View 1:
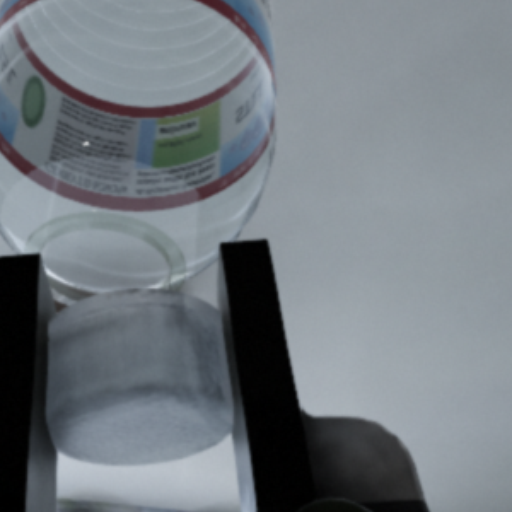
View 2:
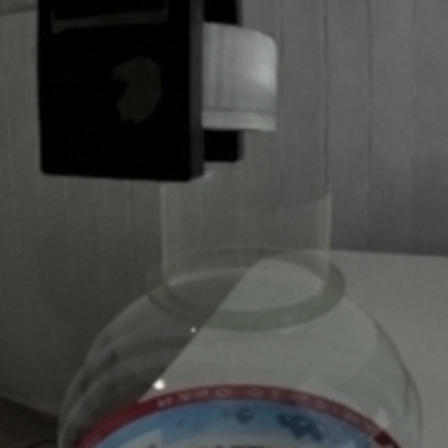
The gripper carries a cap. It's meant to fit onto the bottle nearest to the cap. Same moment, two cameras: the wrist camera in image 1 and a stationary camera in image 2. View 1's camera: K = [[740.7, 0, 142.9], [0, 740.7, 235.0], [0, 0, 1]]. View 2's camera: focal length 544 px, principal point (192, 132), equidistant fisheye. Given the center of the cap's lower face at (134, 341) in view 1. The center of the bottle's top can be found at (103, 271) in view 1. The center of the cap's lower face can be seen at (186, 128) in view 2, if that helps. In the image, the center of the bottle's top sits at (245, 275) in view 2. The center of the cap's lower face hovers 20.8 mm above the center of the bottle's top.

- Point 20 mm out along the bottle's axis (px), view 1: (90, 369)
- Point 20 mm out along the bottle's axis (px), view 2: (246, 142)
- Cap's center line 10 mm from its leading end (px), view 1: (139, 402)
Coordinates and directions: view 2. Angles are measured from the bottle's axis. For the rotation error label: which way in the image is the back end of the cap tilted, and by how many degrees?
Right, 2°
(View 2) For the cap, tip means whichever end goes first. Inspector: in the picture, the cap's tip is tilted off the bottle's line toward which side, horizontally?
Left
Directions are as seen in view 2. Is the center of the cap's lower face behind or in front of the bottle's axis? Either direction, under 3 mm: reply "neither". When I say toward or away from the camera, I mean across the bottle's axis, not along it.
Behind
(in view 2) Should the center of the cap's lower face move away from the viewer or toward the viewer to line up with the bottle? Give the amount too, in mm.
10.4 mm toward
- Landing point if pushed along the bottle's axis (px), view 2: (188, 251)
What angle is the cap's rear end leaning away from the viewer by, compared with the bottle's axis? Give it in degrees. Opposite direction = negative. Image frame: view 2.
8
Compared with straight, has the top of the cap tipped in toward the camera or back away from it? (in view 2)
It has tipped 8 degrees back away from the camera.
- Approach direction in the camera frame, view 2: [0.02, 0.99, 0.13]
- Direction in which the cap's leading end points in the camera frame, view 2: [-0.03, 1.00, -0.01]
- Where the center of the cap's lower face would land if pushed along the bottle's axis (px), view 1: (145, 234)
